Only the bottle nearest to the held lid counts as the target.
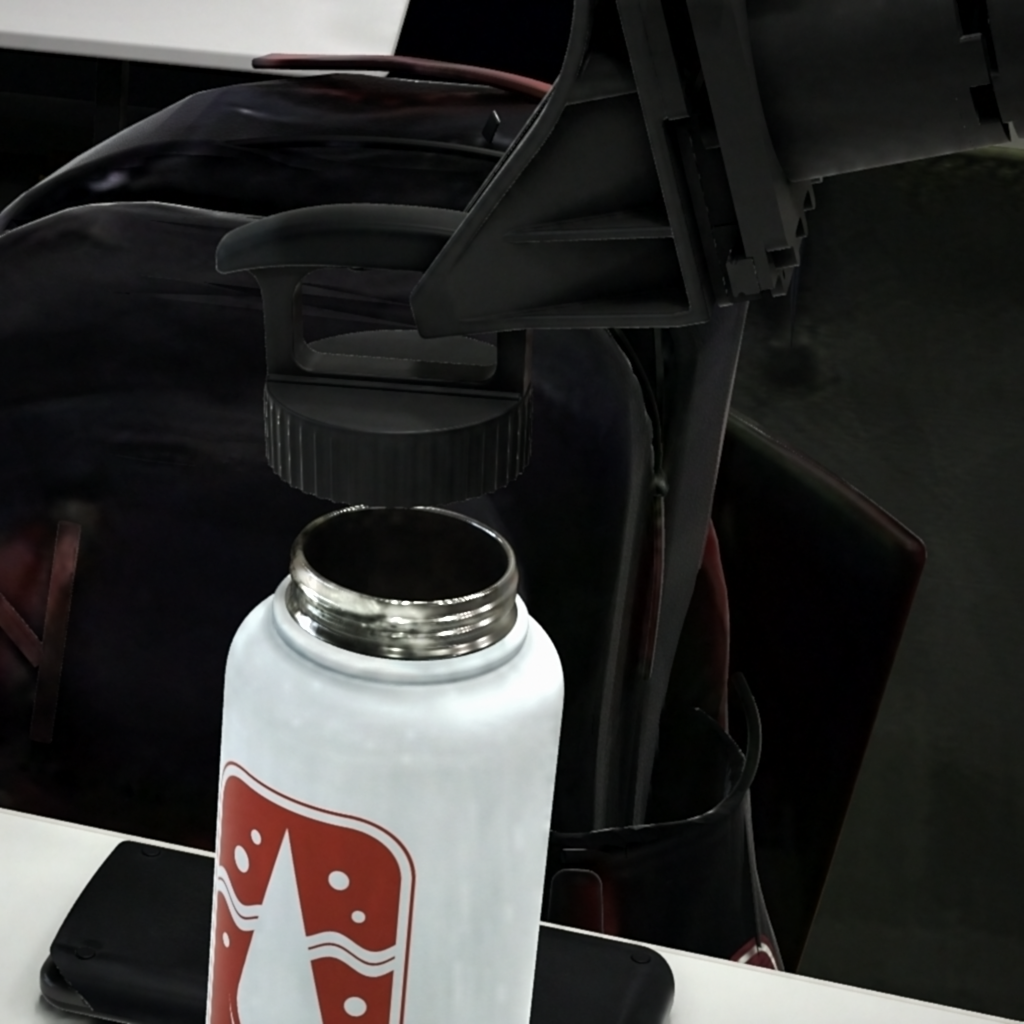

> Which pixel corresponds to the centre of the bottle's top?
(405, 551)

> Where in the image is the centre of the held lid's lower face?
(398, 454)

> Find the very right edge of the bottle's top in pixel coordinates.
(517, 560)

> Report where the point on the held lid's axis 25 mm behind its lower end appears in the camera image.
(398, 365)

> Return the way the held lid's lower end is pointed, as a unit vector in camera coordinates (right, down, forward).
[-0.01, 0.91, 0.42]

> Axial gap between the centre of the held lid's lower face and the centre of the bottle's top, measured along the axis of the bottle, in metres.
0.029 m

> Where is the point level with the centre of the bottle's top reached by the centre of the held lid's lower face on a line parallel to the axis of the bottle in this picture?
(390, 551)

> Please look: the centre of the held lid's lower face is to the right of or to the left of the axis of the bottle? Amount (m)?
left, 0.004 m

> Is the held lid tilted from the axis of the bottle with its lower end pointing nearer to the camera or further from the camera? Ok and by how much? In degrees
nearer, 2°

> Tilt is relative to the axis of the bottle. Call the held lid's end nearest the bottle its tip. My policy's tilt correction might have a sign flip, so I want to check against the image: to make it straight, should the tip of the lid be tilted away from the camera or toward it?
The tip should be tilted away from the camera.

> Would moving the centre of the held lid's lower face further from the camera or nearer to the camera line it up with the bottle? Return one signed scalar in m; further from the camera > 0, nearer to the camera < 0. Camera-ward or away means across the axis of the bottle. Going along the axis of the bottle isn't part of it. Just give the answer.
0.001

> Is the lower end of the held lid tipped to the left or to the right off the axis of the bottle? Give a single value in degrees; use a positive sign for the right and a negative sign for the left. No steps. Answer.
4

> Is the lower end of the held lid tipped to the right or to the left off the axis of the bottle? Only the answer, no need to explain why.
right

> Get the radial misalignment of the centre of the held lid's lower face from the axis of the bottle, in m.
0.004 m
